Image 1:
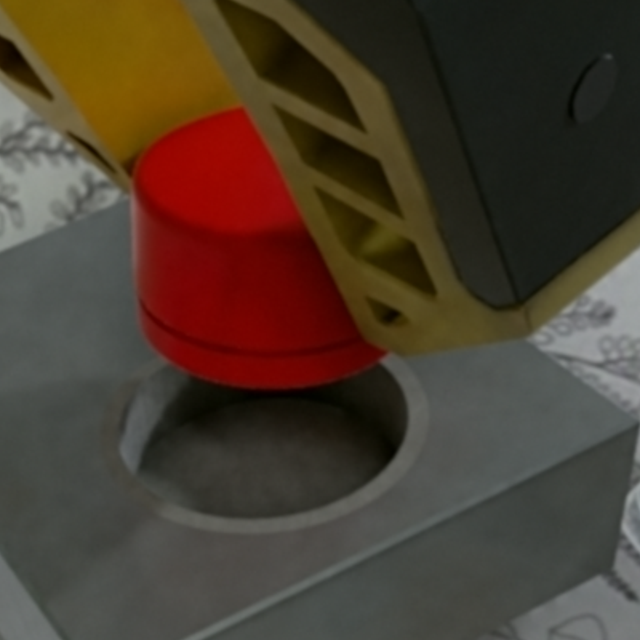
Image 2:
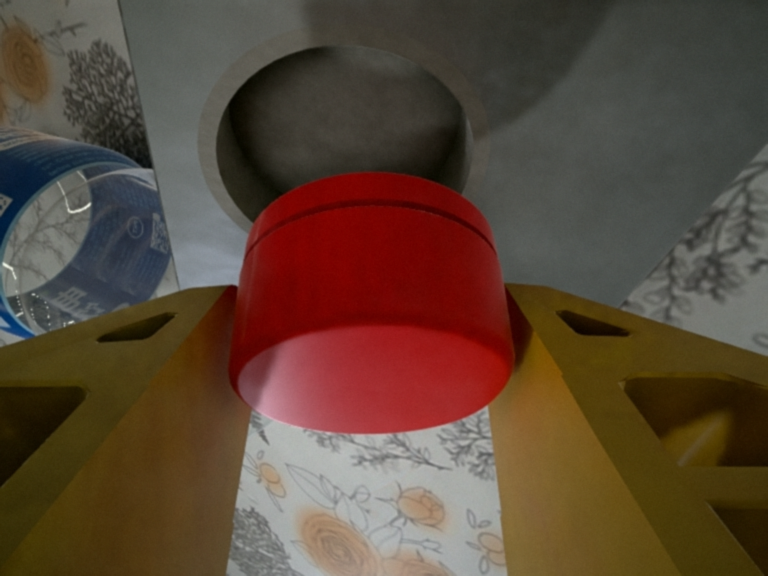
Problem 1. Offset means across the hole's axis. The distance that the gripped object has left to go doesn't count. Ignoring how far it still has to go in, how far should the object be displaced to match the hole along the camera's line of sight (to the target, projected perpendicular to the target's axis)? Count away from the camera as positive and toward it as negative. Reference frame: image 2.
-5.2 mm
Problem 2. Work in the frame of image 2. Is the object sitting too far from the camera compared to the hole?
Yes
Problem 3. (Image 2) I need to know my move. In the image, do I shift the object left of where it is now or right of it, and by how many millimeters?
Left of it, 2.8 mm
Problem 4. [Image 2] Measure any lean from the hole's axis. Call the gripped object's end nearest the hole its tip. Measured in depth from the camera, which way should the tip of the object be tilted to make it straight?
Away from the camera
